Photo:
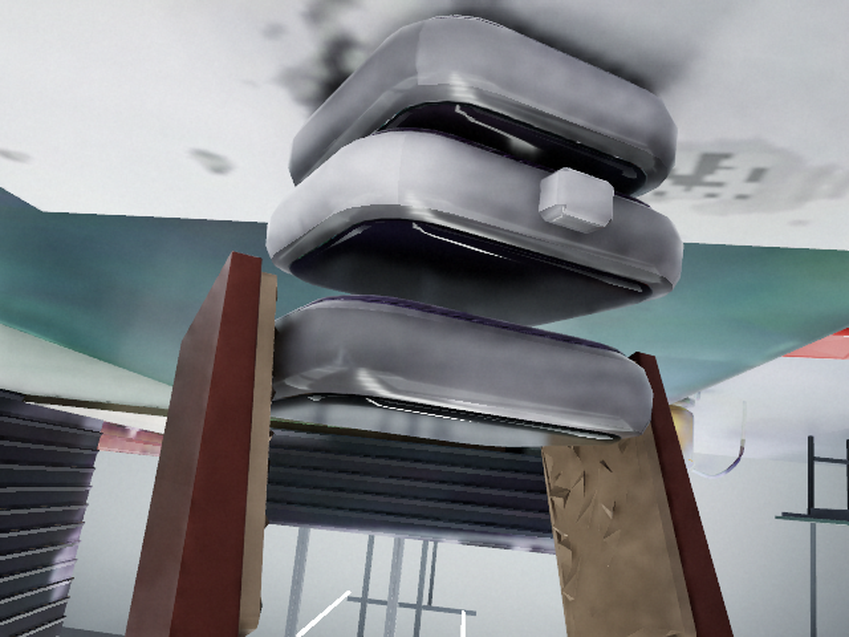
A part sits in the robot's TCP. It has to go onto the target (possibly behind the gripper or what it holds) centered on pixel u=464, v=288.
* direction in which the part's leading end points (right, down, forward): [0.10, -0.97, 0.22]
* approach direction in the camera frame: [0.10, -0.97, 0.21]
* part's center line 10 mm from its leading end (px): (432, 399)
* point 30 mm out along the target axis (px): (443, 508)
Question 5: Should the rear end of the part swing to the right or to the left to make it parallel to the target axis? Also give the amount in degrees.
0°
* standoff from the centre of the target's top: 0.0057 m
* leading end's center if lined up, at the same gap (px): (460, 328)
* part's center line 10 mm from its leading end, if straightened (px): (432, 399)
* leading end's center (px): (439, 328)
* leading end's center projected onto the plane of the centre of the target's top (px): (443, 289)
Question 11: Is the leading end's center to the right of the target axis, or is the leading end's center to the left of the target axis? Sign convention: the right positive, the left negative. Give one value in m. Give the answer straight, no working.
-0.0029
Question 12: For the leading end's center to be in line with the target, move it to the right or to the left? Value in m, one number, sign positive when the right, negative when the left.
0.0029
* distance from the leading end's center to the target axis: 0.0033 m
